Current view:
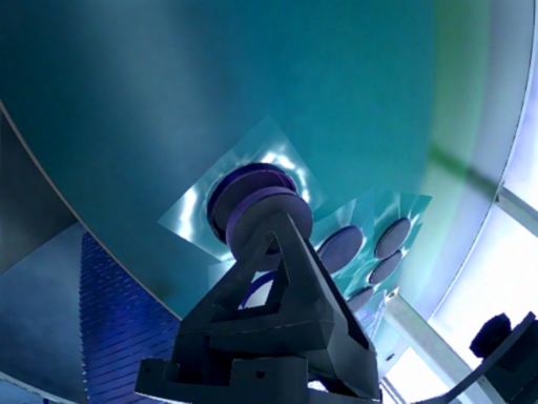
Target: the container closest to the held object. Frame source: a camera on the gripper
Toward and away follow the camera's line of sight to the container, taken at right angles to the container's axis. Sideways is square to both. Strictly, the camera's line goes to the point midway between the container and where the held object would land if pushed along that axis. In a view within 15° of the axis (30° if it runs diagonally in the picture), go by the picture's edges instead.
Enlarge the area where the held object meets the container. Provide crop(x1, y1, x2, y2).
crop(150, 110, 330, 290)
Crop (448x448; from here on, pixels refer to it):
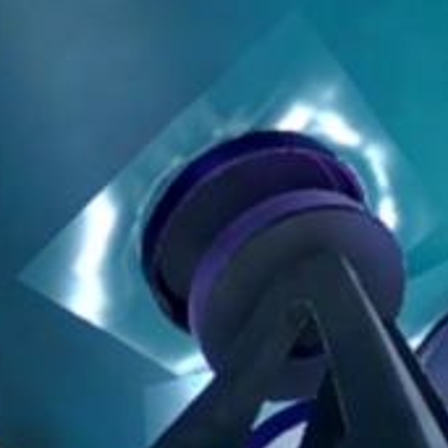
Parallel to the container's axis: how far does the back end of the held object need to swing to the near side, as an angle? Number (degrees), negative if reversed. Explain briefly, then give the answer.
Leading end at [290, 289]
10 mm back along its center line: [307, 308]
If it were straight, that would be at [309, 313]
The difference has a component of 4.4 px to the near side
At about 2.64 px/mm, that's 4.4 / 2.64 = 1.7 mm
Its back end leans asin(1.7 / 10) = 10° that way, so its leading end points to the far side
Answer: -10
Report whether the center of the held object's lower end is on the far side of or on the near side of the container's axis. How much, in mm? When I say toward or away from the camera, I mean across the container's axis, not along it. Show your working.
Leading end at [290, 289], container at [265, 252]
Gap along the axis ≈ 11.3 mm
Pushed straight in, it lands at [271, 263]
Its miss has a component of 12.8 px to the far side
Scale that way ≈ 2.72 px/mm
Offset = 12.8 / 2.72 = 4.7 mm
Answer: far side, 4.7 mm
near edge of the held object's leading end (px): [234, 215]
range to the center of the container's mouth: 17.7 cm
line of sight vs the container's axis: 44°
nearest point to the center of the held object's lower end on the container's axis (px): [284, 278]
